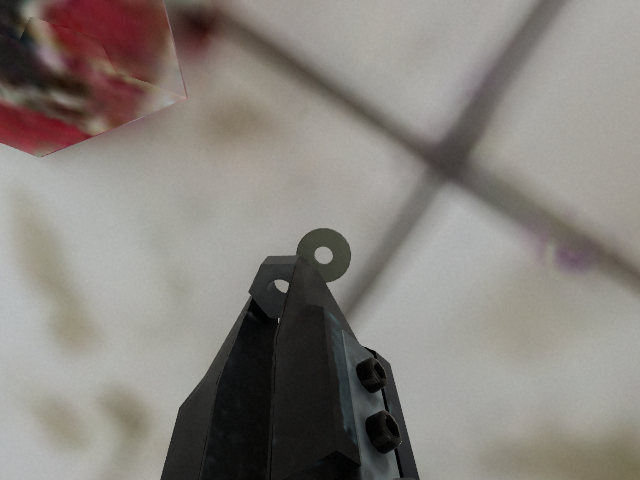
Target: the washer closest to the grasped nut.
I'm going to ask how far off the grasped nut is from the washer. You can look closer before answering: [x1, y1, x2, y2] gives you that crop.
[190, 160, 370, 340]
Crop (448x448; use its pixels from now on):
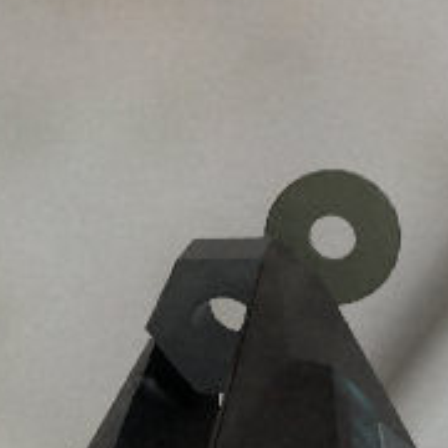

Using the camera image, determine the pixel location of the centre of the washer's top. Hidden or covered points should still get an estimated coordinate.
(331, 239)

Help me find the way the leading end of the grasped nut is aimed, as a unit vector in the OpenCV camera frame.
[0.16, -0.30, 0.94]

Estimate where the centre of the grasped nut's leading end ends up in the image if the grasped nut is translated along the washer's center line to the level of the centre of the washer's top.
(258, 280)

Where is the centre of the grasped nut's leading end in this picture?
(242, 300)

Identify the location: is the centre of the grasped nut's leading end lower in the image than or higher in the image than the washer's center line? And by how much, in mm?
Lower, 5 mm

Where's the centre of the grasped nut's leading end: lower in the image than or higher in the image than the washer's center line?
Lower

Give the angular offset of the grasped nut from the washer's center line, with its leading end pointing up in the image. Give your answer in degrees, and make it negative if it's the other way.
9

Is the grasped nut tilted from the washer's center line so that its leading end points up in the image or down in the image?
Up

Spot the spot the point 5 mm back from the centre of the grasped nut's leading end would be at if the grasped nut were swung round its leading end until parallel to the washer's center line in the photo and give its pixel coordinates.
(232, 312)

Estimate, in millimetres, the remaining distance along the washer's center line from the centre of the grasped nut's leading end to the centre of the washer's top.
Unclear when looking along the axis: about 7 to 20 mm. A look from the side would settle it.

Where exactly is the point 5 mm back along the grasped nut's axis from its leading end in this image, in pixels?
(231, 319)
